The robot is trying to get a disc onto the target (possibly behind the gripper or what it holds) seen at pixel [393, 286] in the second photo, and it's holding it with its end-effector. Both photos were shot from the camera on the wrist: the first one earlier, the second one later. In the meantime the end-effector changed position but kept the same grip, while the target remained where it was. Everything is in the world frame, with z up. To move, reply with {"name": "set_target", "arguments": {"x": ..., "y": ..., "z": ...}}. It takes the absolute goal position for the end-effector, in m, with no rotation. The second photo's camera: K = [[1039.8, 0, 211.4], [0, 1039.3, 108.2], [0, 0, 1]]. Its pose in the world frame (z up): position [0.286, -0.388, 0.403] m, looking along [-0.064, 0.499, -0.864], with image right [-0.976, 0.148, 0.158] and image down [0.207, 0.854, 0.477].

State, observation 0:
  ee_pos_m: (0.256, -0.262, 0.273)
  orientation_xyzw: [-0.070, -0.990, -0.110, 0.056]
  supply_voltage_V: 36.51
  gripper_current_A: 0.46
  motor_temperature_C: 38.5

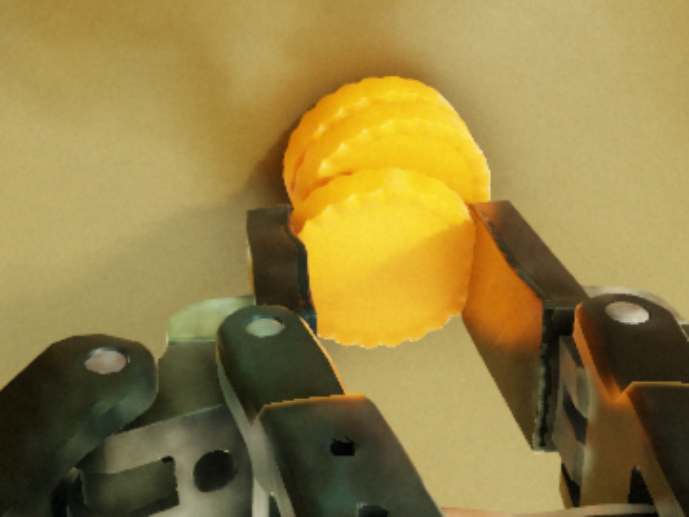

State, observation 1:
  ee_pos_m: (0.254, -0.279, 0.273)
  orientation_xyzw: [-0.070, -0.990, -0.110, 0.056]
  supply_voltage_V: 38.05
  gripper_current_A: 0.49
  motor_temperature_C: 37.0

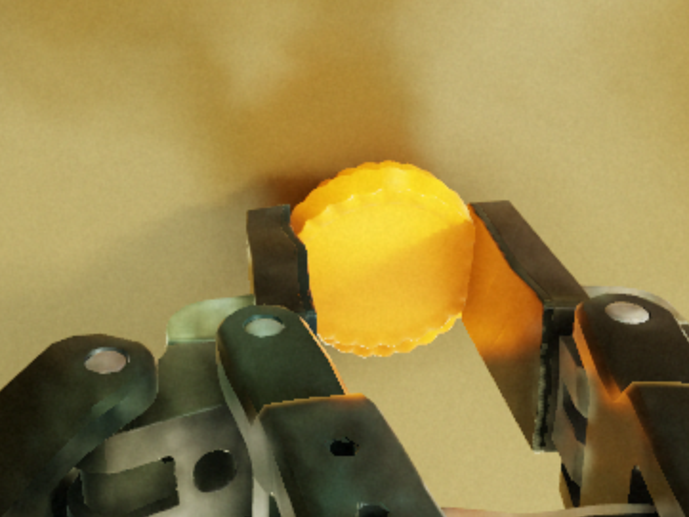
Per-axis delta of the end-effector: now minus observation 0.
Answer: (-0.002, -0.017, 0.000)
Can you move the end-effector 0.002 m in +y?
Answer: {"name": "set_target", "arguments": {"x": 0.254, "y": -0.277, "z": 0.273}}
